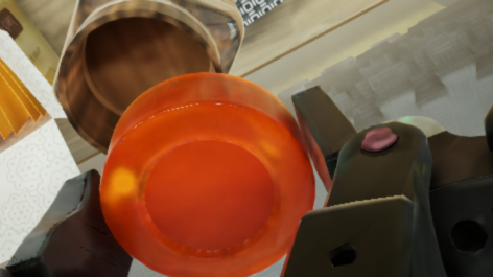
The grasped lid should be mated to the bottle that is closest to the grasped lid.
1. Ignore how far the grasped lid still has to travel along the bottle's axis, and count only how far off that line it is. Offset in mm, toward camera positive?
-13.4 mm
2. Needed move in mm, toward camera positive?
13.4 mm
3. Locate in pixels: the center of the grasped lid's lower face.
(209, 165)
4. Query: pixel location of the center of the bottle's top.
(143, 92)
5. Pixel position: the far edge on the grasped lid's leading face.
(206, 245)
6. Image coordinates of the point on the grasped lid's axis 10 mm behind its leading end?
(209, 187)
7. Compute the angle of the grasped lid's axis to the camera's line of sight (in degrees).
28
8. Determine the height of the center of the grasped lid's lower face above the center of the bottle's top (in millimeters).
10.1
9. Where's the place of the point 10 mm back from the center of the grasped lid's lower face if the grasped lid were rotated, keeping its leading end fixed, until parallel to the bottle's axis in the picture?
(212, 187)
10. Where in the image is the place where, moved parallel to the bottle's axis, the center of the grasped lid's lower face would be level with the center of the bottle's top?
(207, 146)
